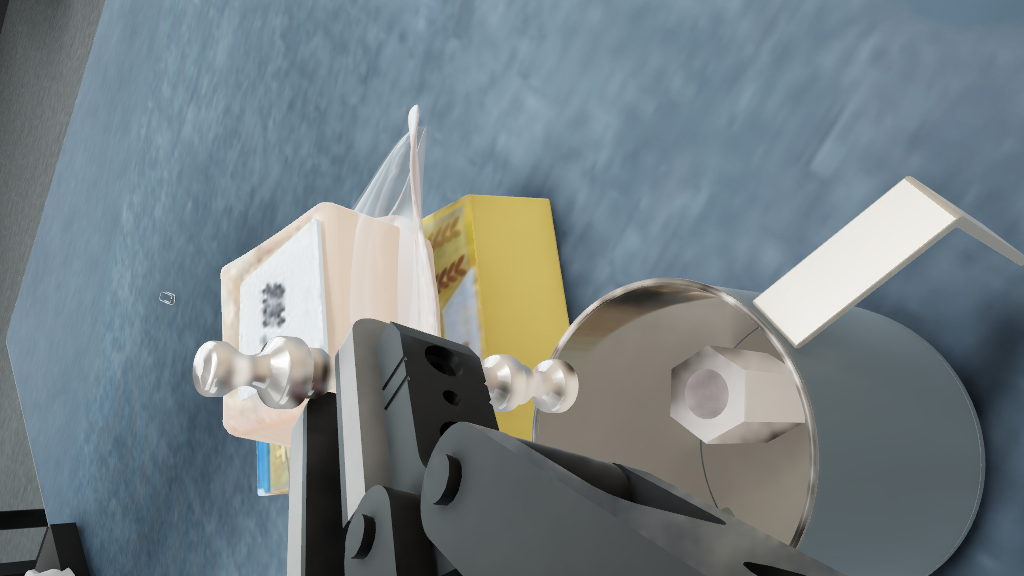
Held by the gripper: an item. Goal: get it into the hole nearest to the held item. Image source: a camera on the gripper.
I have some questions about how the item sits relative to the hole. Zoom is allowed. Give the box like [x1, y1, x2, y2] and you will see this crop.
[450, 176, 850, 576]
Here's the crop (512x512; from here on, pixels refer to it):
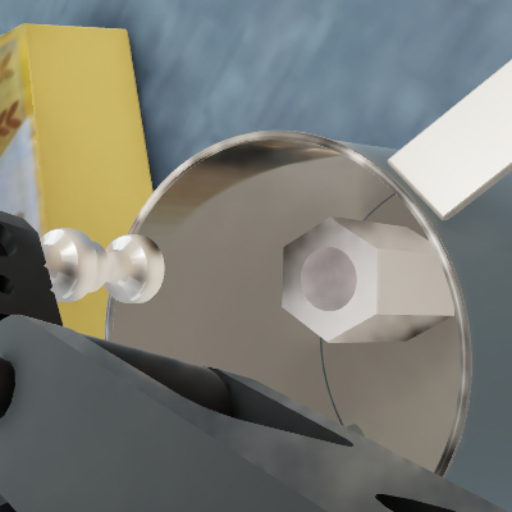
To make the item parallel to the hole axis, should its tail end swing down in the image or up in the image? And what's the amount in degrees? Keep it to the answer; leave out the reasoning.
0°
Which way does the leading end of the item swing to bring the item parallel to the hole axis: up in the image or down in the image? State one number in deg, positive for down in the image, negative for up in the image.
0
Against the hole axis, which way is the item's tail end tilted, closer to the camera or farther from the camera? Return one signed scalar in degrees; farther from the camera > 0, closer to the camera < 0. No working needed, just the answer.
0
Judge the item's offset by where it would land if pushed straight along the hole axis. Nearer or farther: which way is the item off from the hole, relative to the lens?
Farther
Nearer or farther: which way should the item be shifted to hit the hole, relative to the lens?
Nearer
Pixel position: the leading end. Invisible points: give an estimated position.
(141, 269)
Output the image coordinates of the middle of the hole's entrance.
(328, 279)
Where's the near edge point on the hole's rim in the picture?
(356, 280)
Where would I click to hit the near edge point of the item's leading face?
(167, 270)
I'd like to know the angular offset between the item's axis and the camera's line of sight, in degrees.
42°
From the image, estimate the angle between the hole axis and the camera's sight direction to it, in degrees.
31°
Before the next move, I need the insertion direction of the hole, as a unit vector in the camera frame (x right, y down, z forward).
[0.71, 0.13, 0.69]
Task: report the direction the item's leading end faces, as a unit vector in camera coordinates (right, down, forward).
[0.71, 0.12, 0.70]
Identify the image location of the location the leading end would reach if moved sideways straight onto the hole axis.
(183, 270)
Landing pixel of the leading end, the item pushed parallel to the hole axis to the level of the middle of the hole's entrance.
(287, 277)
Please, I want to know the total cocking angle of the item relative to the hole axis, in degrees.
0°
